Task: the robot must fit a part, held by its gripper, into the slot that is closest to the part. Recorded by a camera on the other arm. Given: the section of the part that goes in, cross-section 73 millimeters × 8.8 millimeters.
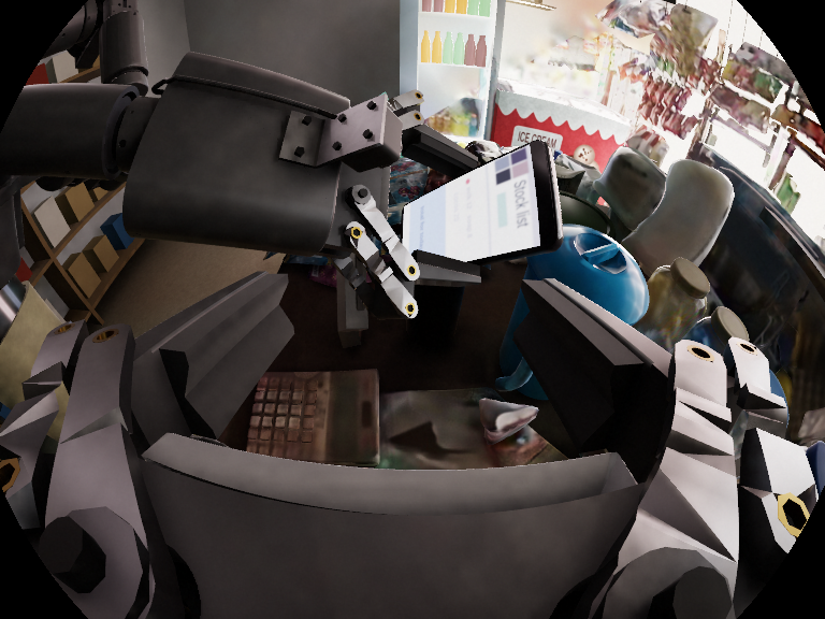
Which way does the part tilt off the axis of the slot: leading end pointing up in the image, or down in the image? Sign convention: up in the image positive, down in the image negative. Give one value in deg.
4

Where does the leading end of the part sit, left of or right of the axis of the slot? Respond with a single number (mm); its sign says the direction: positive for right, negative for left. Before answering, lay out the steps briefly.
Leading end at (403, 242), slot at (359, 279)
Gap along the axis ≈ 101.7 mm
Pushed straight in, it lands at (369, 270)
Its miss has a component of 9.1 px right
Scale that way ≈ 0.8 px/mm
Offset = 9.1 / 0.8 = 11.4 mm
Answer: 11.4

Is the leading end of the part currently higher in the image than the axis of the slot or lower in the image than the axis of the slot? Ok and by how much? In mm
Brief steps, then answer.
Leading end at (403, 242), slot at (359, 279)
Gap along the axis ≈ 101.7 mm
Pushed straight in, it lands at (369, 270)
Its miss has a component of 10.5 px up in the image
Scale that way ≈ 0.8 px/mm
Offset = 10.5 / 0.8 = 13.1 mm
Answer: Higher, 13.1 mm

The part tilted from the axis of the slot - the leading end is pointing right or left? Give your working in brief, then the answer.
Leading end at (403, 242)
50 mm back along its center line: (438, 229)
If it were straight, that would be at (429, 222)
The difference has a component of 9.7 px right
At about 1.13 px/mm, that's 9.7 / 1.13 = 8.6 mm
Its back end leans asin(8.6 / 50) = 10° that way, so its leading end points left
Answer: Left

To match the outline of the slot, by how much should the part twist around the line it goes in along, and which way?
Anticlockwise, 3°.

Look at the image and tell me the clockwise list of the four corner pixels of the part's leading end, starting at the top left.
(400, 209), (408, 211), (405, 278), (397, 277)

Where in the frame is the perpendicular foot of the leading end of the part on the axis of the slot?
(391, 254)
